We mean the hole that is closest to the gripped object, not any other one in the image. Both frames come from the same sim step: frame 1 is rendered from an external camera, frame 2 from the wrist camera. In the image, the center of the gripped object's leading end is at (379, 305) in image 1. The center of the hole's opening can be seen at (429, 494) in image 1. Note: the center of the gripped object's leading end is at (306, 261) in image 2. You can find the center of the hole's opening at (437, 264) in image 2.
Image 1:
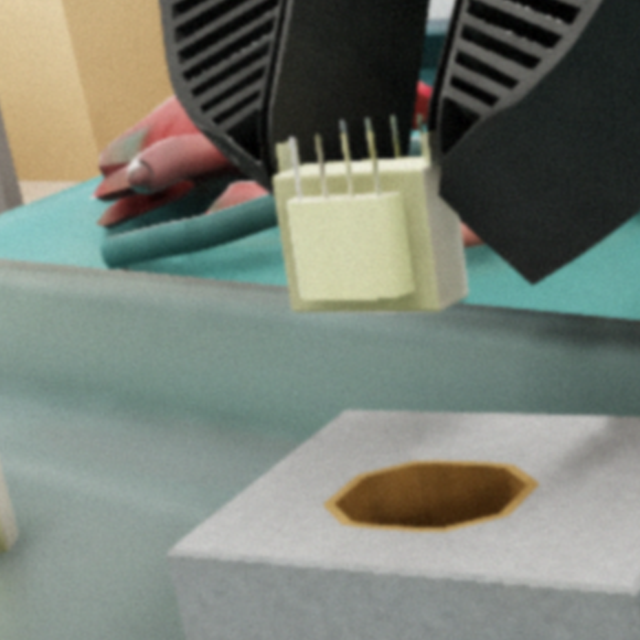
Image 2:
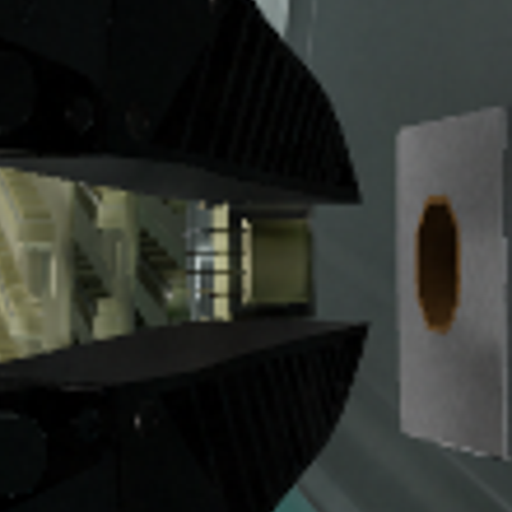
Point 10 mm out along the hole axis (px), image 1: (412, 406)
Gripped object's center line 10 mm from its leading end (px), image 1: (366, 209)
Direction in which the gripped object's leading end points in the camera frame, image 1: [0.15, 0.97, 0.19]
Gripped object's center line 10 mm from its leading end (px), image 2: (247, 262)
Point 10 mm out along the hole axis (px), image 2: (380, 264)
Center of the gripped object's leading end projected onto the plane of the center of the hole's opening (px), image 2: (433, 260)
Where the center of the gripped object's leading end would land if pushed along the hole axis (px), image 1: (417, 500)
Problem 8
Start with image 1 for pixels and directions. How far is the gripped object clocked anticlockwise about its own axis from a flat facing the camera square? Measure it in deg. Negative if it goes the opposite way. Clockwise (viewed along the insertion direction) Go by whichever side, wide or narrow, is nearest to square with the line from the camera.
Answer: -31
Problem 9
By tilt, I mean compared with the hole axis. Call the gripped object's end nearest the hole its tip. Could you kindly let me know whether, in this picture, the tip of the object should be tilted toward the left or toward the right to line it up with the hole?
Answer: The tip should be tilted toward the right.
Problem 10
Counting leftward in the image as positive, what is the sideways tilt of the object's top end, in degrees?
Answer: -3°
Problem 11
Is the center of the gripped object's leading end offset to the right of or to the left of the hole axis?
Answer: Left
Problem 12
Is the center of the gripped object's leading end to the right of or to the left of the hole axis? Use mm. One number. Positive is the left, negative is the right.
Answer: 1.3
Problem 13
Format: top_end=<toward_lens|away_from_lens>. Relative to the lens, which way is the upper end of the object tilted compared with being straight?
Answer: top_end=away_from_lens
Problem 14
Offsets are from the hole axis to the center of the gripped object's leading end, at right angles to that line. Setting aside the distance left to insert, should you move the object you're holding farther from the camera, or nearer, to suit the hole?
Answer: Farther
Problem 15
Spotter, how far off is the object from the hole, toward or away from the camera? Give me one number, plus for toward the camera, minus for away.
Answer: +1.0 mm
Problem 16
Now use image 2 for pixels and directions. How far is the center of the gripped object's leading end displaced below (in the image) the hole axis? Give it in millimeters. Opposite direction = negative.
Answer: -0.6
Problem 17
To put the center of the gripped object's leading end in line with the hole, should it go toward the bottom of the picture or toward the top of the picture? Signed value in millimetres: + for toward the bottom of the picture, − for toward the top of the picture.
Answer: 0.6
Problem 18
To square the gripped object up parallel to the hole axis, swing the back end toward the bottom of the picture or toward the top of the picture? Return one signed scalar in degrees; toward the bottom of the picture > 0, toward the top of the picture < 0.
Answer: 0
